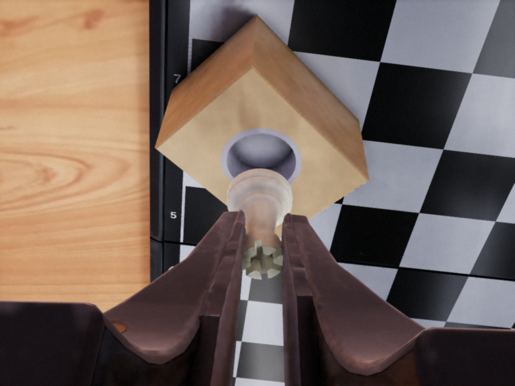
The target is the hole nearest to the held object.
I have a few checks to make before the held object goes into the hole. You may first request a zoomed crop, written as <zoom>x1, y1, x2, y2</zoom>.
<zoom>100, 90, 380, 370</zoom>
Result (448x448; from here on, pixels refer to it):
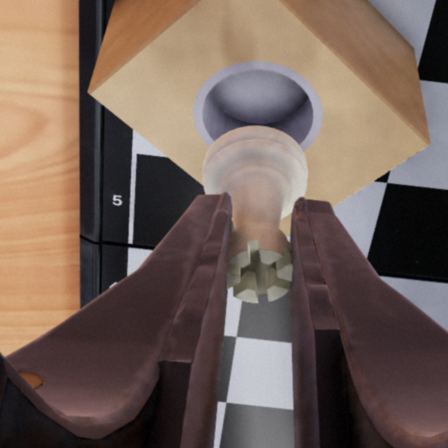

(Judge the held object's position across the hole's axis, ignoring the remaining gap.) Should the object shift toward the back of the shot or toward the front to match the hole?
Toward the back

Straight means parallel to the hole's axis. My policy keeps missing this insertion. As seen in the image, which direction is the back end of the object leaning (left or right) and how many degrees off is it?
Right, 3 degrees

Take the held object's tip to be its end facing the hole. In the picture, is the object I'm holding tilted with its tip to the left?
Yes

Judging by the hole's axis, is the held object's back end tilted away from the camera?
No

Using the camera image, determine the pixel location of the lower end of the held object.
(254,167)

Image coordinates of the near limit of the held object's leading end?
(257,124)

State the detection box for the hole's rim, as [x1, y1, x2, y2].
[202, 69, 313, 159]

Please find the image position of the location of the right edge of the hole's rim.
(313,119)

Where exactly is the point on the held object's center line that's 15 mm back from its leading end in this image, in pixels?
(256,223)

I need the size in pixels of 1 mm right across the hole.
5.2

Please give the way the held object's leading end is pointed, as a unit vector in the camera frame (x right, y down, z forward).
[-0.02, -0.60, 0.80]

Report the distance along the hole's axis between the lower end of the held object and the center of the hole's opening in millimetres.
21 mm

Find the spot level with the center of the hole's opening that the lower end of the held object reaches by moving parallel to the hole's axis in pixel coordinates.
(259,95)

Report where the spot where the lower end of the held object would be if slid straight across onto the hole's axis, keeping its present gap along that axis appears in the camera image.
(253,188)
